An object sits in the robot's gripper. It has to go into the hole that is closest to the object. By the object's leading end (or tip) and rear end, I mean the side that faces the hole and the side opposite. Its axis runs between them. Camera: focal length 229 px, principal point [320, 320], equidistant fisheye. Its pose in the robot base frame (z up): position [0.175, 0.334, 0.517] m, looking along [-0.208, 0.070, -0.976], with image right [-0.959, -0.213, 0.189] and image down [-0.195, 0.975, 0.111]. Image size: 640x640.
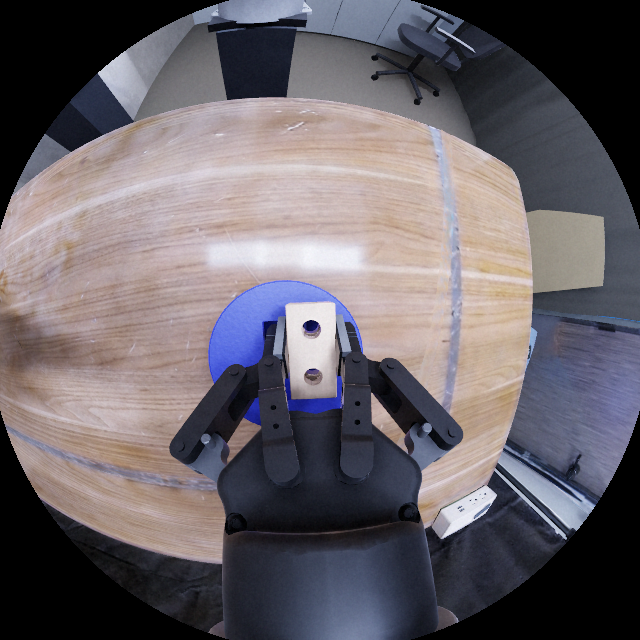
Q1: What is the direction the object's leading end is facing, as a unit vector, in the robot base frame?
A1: [-0.13, -0.02, -0.99]

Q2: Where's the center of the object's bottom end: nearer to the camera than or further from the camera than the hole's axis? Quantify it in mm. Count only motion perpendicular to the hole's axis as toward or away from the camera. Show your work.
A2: Leading end at [311, 343], hole at [286, 362]
Gap along the axis ≈ 3.6 mm
Pushed straight in, it lands at [310, 342]
Its miss has a component of 9.6 px nearer to the camera
Scale that way ≈ 1.28 px/mm
Offset = 9.6 / 1.28 = 7.5 mm
Answer: nearer, 7.5 mm

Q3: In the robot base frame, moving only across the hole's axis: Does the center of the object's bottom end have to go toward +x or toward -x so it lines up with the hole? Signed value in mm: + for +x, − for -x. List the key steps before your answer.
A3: Move to the right ≈ -21.8 mm, along [-0.84, -0.54, 0.00]
Move further from the camera ≈ 7.5 mm, along [-0.54, 0.84, 0.00]
x: -21.8 × -0.84 + 7.5 × -0.54 = 14.3 mm
Answer: 14.3

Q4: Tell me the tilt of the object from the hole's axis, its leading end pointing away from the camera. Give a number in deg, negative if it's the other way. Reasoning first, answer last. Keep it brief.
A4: If it were straight, the object would be seen about 15° from end-on
It's seen about 12° from end-on
Its rear end leans 15 - 12 = 3° nearer to the camera, so its leading end points further from the camera
Answer: 3

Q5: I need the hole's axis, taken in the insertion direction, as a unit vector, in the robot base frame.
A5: [0.00, 0.00, -1.00]

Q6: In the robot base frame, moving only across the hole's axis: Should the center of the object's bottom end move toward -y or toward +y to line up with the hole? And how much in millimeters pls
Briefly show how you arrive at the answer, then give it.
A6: Move to the right ≈ -21.8 mm, along [-0.84, -0.54, 0.00]
Move further from the camera ≈ 7.5 mm, along [-0.54, 0.84, 0.00]
y: -21.8 × -0.54 + 7.5 × 0.84 = 18.1 mm
Answer: +y, 18.1 mm

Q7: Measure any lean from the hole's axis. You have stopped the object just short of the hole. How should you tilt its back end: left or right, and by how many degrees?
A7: Right, 7°

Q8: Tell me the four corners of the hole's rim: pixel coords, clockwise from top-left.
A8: [262, 321], [306, 318], [310, 397], [269, 401]

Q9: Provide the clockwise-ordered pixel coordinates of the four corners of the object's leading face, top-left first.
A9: [289, 302], [329, 301], [331, 381], [293, 382]

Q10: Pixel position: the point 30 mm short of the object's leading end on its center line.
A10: [312, 354]

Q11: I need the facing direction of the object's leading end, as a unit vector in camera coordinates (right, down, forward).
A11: [-0.06, -0.11, 0.99]

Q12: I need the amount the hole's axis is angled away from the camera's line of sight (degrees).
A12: 17°
